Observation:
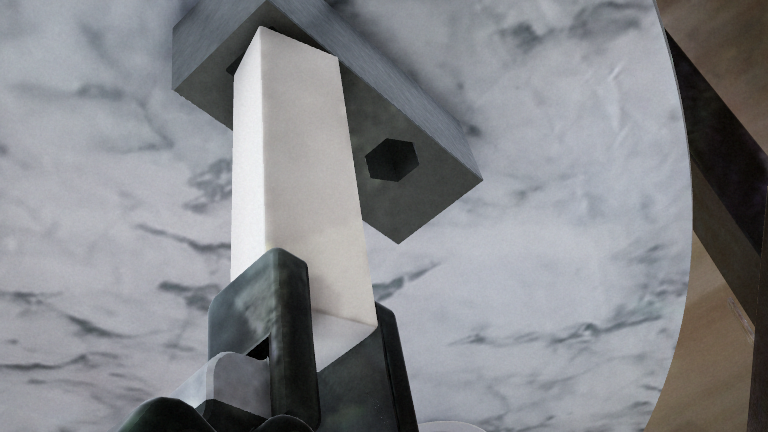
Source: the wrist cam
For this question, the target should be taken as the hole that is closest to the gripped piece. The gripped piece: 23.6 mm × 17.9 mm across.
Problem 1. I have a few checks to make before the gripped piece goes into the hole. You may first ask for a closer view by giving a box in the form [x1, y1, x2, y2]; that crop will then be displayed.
[80, 0, 470, 390]
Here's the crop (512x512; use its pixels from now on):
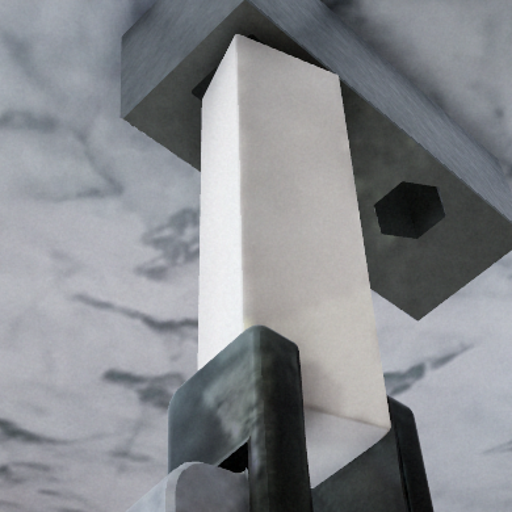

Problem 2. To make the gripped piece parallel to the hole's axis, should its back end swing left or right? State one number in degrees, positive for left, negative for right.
-3

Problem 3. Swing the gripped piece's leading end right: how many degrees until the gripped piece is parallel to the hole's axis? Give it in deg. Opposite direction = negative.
-3

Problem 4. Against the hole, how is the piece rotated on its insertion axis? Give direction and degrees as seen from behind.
Anticlockwise 19°

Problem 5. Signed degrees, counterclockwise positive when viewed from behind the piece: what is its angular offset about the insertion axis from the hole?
+19

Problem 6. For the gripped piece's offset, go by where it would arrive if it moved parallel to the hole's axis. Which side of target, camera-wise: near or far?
Near.

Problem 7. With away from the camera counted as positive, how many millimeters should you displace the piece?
4 mm

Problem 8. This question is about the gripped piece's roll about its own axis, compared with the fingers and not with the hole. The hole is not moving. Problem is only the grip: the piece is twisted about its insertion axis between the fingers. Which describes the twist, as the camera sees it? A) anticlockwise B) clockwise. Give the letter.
A

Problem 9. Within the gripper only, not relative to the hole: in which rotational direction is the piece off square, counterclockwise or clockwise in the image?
Counterclockwise

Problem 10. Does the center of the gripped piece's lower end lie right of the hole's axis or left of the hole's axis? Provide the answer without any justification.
Right

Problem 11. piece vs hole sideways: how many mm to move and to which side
2 mm, left
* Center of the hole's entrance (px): (263, 96)
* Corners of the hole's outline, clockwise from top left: (189, 92), (251, 32), (334, 100), (274, 154)
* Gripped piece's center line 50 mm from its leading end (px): (281, 244)
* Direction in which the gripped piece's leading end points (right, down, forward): [-0.12, -0.68, 0.72]
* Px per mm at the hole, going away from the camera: 4.0
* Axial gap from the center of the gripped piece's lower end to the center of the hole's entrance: 3 mm
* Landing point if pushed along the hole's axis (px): (269, 80)
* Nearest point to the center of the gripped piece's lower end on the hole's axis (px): (264, 103)
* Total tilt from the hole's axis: 3°
